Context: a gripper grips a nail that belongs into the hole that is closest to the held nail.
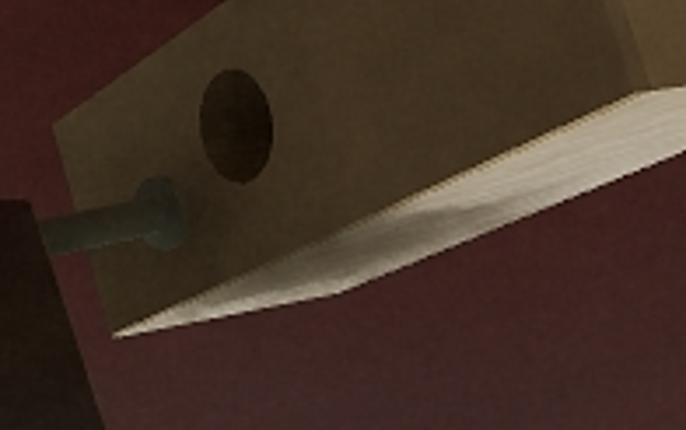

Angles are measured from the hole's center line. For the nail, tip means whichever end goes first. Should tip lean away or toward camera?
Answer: toward
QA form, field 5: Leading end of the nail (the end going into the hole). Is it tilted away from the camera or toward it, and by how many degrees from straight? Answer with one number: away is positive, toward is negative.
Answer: 4°
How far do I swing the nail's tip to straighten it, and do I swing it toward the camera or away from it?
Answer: 4°, toward the camera
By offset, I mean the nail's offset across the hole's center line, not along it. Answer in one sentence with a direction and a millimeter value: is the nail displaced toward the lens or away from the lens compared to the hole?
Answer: It is displaced 5.7 mm away from the lens.
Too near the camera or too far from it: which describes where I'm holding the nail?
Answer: Too far from it.
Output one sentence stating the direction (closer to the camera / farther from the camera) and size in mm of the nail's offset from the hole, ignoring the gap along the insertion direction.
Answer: The nail is 5.7 mm farther from the camera.
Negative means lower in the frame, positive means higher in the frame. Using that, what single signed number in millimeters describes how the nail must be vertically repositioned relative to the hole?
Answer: +5.9 mm
